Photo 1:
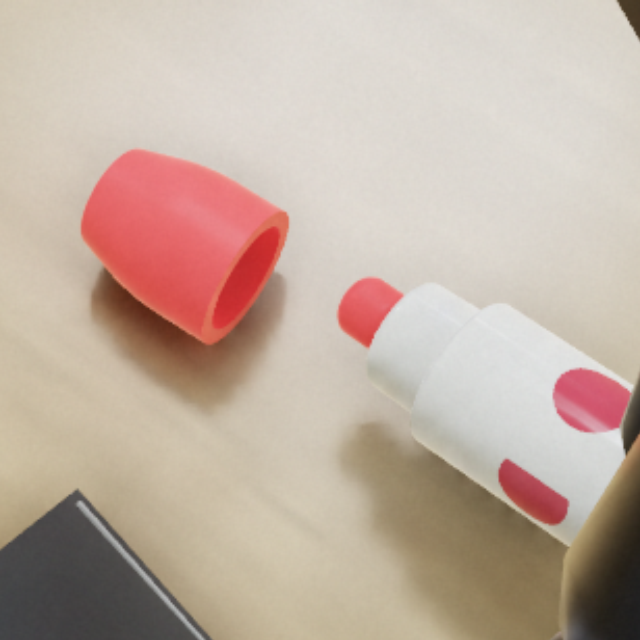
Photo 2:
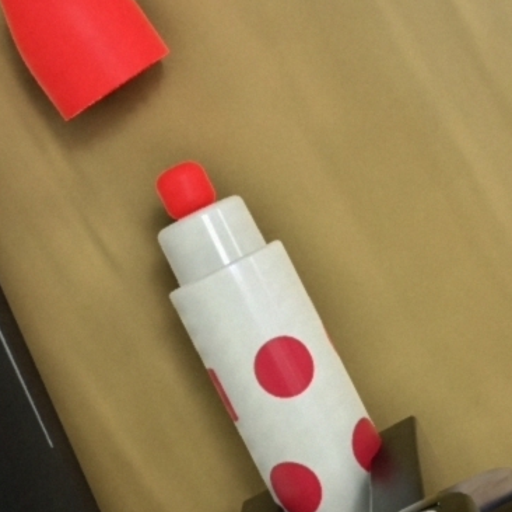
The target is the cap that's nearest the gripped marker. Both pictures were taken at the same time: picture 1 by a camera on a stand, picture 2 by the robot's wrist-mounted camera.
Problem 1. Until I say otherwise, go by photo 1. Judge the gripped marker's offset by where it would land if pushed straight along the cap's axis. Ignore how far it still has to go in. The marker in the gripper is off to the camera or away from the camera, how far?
To the camera, 7.5 mm.

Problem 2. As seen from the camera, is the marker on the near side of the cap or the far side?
near

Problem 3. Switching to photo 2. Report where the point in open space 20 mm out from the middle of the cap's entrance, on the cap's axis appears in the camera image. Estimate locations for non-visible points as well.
(201, 203)

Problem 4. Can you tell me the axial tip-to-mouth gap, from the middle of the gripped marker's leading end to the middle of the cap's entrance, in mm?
13.0 mm

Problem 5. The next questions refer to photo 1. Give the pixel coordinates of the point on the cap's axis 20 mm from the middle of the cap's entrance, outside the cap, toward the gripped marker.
(395, 370)

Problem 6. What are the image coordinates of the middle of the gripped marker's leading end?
(350, 297)

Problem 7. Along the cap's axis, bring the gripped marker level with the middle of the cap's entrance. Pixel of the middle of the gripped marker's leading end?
(250, 236)

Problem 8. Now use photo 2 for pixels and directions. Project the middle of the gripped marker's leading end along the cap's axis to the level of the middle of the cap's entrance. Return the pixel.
(116, 86)

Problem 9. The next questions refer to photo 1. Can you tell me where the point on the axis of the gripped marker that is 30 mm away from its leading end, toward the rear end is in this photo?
(576, 449)

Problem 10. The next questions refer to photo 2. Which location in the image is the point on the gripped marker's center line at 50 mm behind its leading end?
(338, 491)

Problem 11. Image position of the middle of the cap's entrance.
(118, 86)

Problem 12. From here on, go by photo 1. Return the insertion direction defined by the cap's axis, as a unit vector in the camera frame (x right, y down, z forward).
[-0.83, -0.53, 0.17]

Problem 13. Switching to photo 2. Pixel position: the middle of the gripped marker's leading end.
(173, 167)

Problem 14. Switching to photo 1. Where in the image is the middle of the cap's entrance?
(246, 278)

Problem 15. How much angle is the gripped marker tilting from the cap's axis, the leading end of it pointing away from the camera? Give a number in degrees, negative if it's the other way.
12.5

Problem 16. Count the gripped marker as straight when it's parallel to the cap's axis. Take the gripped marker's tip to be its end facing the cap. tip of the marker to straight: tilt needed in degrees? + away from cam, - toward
-12.5°

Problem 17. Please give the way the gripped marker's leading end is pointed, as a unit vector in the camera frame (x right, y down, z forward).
[-0.75, -0.54, 0.37]

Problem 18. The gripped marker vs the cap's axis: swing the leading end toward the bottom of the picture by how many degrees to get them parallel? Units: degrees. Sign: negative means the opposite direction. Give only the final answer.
2.3

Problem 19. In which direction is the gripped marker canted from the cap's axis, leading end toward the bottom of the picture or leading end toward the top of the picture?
up
